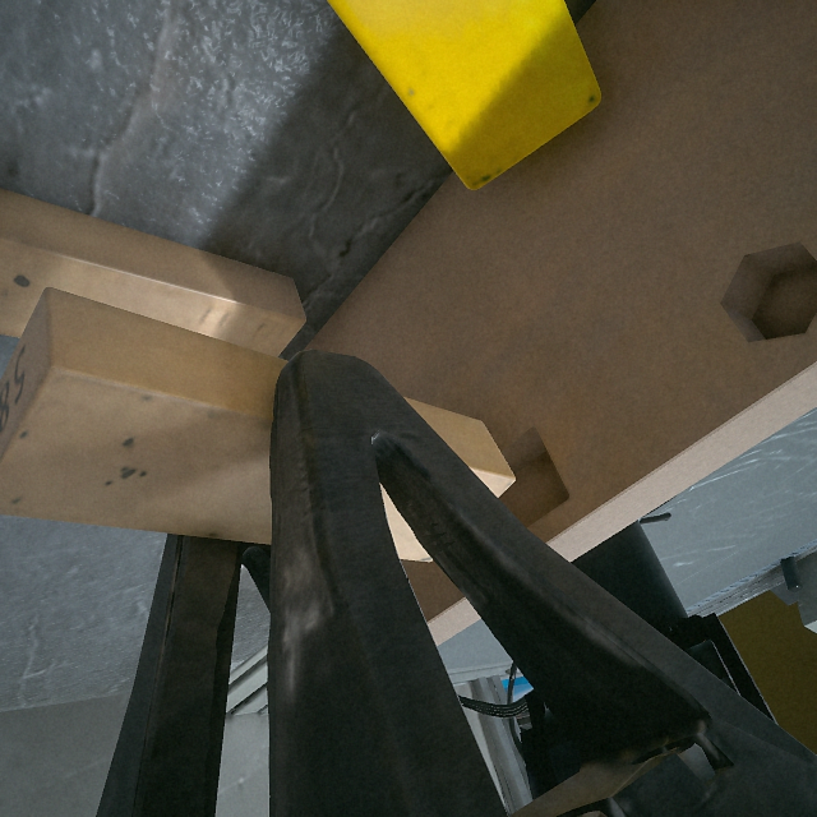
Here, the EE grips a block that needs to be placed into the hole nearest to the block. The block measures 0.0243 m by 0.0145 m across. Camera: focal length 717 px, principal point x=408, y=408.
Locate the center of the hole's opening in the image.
x=505, y=495

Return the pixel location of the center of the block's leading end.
x=457, y=492

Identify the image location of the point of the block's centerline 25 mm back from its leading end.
x=350, y=469

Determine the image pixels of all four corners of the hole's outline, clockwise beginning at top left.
x=449, y=493, x=535, y=424, x=570, y=497, x=476, y=563

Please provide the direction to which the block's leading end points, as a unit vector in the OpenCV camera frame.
[0.73, 0.22, 0.64]

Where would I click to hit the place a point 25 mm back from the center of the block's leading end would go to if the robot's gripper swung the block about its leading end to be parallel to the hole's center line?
x=349, y=483

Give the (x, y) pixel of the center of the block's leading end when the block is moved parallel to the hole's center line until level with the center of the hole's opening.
x=506, y=496

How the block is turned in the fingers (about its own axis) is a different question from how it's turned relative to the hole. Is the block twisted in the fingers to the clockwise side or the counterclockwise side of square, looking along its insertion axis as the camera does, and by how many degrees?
the counterclockwise side, 10 degrees

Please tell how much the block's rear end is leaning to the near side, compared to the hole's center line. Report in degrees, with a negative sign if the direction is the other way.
0

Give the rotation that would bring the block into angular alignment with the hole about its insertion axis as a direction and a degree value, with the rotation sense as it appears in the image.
clockwise 9 deg

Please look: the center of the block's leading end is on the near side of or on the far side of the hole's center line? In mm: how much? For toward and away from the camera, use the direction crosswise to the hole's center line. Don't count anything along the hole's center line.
0 mm

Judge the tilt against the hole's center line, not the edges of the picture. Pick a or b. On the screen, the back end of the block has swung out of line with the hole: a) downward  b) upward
b

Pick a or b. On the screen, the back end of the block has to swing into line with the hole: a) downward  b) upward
a
